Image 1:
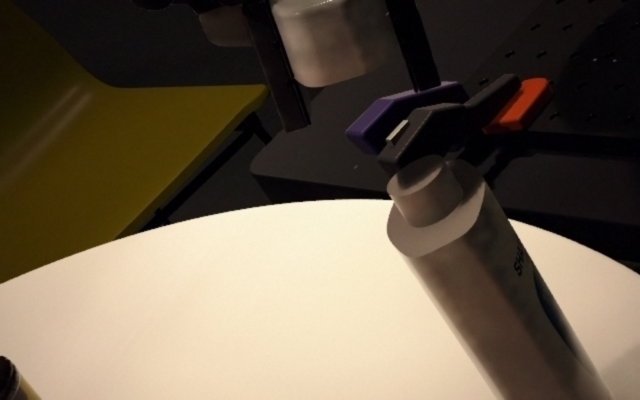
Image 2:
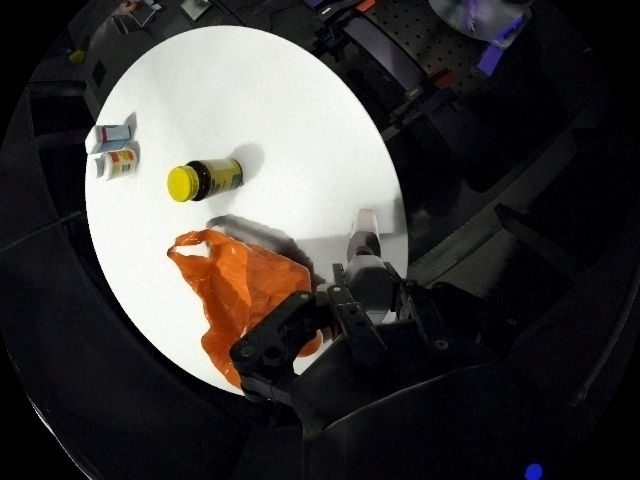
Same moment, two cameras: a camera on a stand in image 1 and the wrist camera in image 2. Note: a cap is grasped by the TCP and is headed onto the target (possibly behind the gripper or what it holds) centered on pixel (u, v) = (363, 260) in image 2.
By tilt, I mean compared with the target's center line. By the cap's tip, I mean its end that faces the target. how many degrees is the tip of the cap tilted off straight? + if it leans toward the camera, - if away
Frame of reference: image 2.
-3.6°

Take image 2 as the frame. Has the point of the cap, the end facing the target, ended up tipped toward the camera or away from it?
Away from it

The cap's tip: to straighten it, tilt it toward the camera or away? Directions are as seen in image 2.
Toward, by 3.6°.

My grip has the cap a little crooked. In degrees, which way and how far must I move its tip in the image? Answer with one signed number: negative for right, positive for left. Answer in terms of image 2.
-13.1°

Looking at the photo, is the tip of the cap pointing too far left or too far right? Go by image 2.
It's pointing too far left.

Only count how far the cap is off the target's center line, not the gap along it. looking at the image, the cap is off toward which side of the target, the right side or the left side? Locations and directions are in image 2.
the right side
